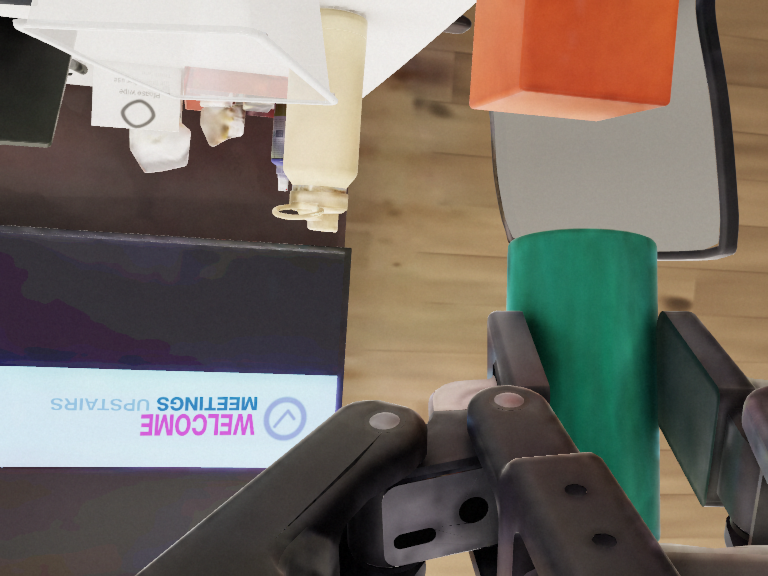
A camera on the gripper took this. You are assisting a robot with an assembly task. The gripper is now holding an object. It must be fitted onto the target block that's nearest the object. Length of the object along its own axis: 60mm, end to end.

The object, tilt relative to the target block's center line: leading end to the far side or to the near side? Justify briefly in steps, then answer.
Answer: If it were straight, the object would be seen about 90° from end-on
It's seen about 78° from end-on
Its tail end leans 90 - 78 = 12° to the near side, so its leading end points to the far side
=> Far side
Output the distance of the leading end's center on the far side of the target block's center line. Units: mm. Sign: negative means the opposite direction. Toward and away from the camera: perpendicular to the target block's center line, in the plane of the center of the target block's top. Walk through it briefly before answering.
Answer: Leading end at (580, 243), target block at (562, 108)
Gap along the axis ≈ 26.2 mm
Pushed straight on, it lands at (590, 118)
Its miss has a component of 9.1 px to the far side
Scale that way ≈ 0.75 px/mm
Offset = 9.1 / 0.75 = 12.1 mm
=> +12.1
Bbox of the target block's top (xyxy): [467, 89, 672, 123]
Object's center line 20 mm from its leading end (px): (580, 337)
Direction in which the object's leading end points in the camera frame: [0.04, -0.99, 0.16]
